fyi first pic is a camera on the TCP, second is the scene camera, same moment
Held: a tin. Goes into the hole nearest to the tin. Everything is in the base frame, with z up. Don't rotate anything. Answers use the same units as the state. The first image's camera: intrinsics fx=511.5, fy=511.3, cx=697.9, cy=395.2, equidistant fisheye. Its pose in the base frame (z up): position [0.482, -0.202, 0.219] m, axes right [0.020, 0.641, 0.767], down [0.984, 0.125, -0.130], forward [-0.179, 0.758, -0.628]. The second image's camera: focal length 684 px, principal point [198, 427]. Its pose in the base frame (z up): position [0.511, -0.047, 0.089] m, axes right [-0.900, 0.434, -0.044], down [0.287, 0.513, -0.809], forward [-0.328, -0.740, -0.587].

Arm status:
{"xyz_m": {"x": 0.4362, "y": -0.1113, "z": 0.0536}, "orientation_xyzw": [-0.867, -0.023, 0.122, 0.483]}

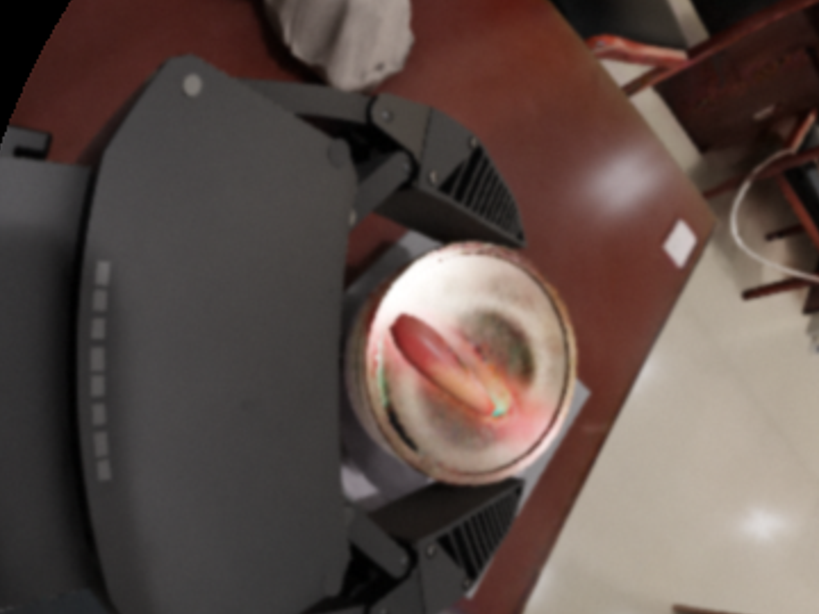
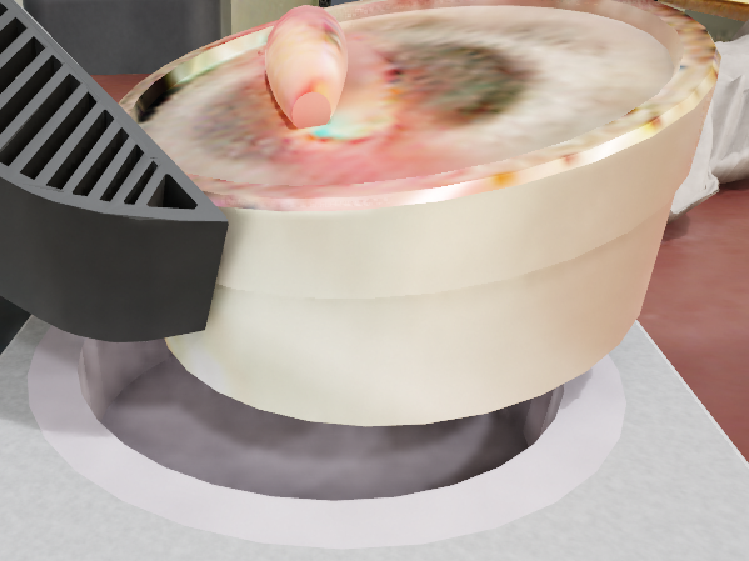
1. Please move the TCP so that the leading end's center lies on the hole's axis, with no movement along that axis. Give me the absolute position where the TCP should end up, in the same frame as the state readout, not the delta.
{"x": 0.4508, "y": -0.1098, "z": 0.0536}
